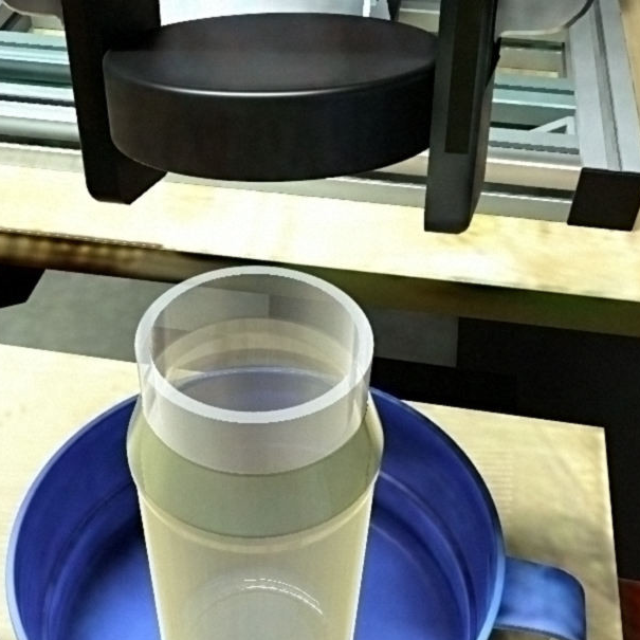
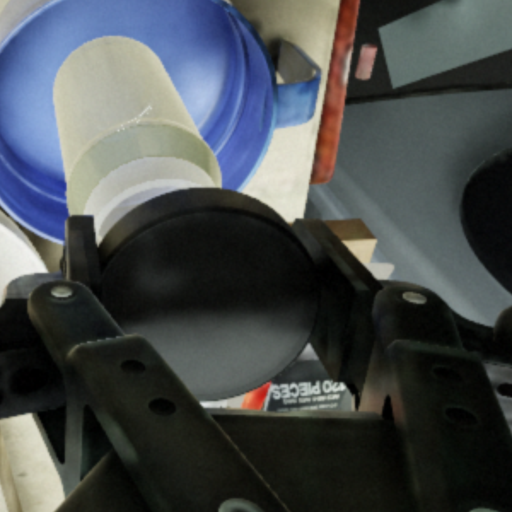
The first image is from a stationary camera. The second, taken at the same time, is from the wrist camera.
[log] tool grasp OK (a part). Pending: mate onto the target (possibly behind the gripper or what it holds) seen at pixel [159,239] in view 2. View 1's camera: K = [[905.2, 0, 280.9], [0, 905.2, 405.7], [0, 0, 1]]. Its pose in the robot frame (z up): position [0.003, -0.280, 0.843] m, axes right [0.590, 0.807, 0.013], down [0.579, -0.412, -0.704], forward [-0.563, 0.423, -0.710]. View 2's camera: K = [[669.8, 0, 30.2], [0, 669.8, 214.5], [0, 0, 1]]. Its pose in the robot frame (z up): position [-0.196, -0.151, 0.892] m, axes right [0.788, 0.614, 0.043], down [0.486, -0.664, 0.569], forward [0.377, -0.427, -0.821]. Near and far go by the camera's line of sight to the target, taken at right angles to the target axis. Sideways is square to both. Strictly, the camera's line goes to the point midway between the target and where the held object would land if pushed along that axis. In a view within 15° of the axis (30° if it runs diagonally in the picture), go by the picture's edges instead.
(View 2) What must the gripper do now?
Swing the part's tail end 11° away from the camera, pivoting on its leading end. Shift the part 5 mm left and 10 mm away from the camera. Then guide it straight on.
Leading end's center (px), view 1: [277, 124]
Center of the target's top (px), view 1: [254, 337]
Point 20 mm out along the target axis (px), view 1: [253, 238]
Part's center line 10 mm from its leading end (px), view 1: [275, 55]
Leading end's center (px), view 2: [195, 286]
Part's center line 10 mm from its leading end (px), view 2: [203, 309]
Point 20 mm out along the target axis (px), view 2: [174, 286]
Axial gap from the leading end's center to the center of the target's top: 33 mm
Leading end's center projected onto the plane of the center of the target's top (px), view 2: [165, 206]
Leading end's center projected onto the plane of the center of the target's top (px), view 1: [275, 297]
